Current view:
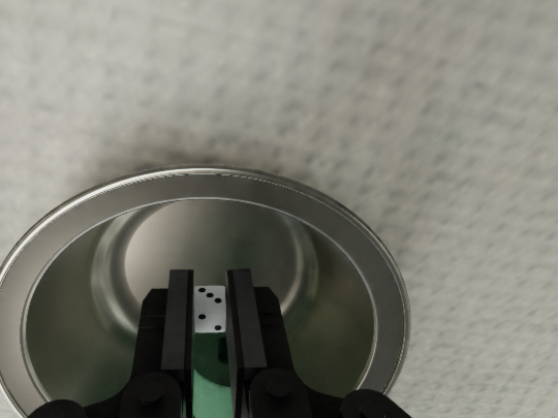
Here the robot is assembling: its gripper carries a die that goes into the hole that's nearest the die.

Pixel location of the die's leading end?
(209, 322)
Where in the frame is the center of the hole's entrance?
(236, 349)
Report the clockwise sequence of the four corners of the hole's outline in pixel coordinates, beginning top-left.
(217, 336), (253, 336), (257, 363), (218, 364)
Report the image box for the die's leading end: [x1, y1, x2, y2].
[191, 309, 228, 335]
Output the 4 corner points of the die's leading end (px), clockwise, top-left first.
(192, 310), (226, 309), (228, 334), (191, 335)
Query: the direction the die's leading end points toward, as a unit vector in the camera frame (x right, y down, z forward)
[-0.03, 0.83, 0.55]
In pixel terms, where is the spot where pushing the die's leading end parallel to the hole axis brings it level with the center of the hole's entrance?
(209, 355)
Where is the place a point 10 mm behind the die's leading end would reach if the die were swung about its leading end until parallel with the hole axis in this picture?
(209, 296)
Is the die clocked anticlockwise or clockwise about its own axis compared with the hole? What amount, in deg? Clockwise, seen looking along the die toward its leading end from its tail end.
0°
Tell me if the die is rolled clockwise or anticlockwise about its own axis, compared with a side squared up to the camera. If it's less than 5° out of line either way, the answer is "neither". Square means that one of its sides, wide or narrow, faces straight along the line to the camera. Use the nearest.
neither
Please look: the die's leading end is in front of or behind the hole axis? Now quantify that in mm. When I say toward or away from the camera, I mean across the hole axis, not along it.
2.8 mm in front
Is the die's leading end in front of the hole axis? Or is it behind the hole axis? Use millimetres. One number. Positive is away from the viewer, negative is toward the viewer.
-2.8
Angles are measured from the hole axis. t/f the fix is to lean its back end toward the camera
false
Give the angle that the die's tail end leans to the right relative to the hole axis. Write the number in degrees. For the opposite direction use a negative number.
0
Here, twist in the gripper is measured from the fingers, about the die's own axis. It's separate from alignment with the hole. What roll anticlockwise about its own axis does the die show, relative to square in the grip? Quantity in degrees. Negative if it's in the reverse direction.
-1
